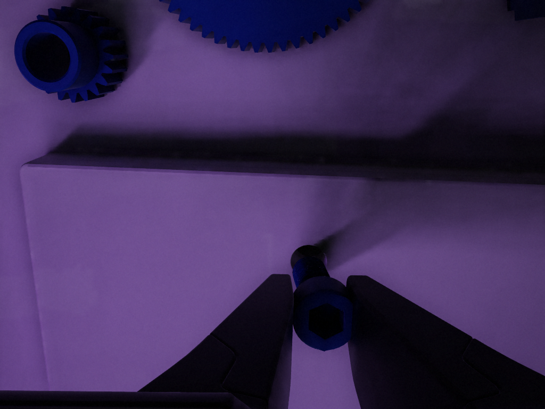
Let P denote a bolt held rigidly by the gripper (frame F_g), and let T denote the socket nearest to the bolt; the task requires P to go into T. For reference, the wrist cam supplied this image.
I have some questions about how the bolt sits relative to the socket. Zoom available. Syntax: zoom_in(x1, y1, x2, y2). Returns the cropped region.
zoom_in(230, 210, 370, 350)
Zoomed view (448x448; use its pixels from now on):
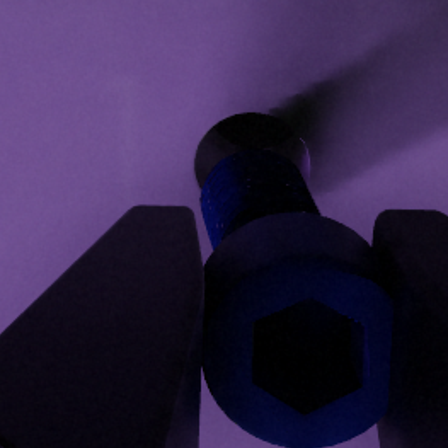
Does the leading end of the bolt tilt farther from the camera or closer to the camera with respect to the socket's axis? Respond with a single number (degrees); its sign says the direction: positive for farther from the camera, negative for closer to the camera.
5.5
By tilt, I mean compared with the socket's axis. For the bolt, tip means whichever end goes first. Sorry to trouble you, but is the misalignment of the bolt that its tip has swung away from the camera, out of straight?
Yes
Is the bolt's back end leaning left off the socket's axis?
no
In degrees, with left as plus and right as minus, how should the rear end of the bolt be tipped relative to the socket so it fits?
+5.3°
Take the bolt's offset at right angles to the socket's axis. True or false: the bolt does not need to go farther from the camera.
True
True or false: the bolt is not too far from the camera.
False
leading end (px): x=253, y=196
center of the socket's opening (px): x=252, y=166
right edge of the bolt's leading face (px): x=307, y=198
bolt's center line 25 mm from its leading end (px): x=283, y=333
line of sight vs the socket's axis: 23.9 deg
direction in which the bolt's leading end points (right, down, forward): [-0.01, -0.21, 0.98]
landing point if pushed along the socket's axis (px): x=254, y=175
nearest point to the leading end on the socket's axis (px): x=250, y=188
